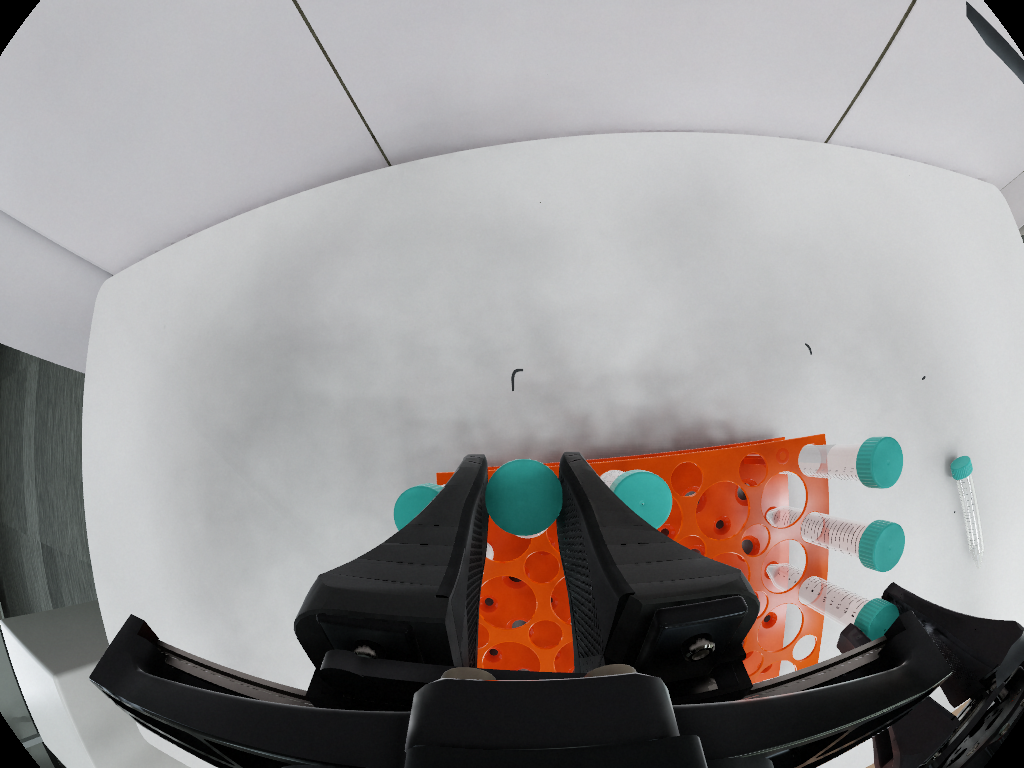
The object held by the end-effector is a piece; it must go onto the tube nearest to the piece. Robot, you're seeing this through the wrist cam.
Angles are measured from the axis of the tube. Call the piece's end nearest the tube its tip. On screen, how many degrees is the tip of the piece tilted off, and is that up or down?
3°, down
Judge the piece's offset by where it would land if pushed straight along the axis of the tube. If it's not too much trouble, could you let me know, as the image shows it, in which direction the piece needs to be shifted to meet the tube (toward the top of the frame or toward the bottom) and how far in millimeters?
Toward the bottom of the frame, 7.8 mm
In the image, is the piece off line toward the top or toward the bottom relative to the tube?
Toward the top
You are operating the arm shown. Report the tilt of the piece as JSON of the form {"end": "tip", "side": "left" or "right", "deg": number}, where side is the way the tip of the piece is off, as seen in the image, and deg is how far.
{"end": "tip", "side": "left", "deg": 6}
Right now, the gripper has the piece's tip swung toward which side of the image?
Left
